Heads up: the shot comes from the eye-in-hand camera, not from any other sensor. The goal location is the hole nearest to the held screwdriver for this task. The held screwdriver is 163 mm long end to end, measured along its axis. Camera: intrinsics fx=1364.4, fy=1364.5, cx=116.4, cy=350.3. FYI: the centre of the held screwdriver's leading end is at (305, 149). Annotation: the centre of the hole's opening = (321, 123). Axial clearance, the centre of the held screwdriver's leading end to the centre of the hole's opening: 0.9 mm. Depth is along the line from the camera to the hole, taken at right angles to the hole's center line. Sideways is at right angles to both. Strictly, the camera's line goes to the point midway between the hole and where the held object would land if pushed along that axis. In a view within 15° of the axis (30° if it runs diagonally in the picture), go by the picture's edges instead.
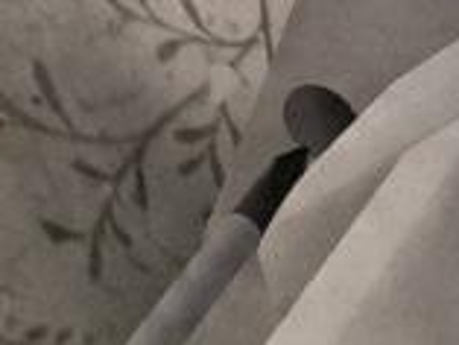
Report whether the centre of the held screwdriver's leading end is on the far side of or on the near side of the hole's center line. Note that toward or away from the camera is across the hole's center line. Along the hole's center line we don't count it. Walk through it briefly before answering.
Leading end at (305, 149), hole at (321, 123)
Gap along the axis ≈ 0.9 mm
Pushed straight in, it lands at (309, 145)
Its miss has a component of 23.5 px to the far side
Scale that way ≈ 5.91 px/mm
Offset = 23.5 / 5.91 = 4.0 mm
Final answer: far side
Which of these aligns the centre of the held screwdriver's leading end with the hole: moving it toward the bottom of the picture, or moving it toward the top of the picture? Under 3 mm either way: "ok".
ok
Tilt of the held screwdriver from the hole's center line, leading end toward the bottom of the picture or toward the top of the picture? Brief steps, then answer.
Leading end at (305, 149)
30 mm back along its center line: (172, 321)
If it were straight, that would be at (163, 287)
The difference has a component of 31.1 px toward the bottom of the picture
At about 8.9 px/mm, that's 31.1 / 8.9 = 3.5 mm
Its back end leans asin(3.5 / 30) = 7° that way, so its leading end points toward the top of the picture
Final answer: up
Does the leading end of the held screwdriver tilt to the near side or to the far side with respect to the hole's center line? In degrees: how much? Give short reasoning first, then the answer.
If it were straight, the held screwdriver would be seen about 46° from end-on
It's seen about 54° from end-on
Its back end leans 54 - 46 = 8° to the far side, so its leading end points to the near side
Final answer: near side, 8°
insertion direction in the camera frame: [0.60, -0.59, 0.54]
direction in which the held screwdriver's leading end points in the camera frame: [0.56, -0.71, 0.42]
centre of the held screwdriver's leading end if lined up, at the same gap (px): (317, 127)
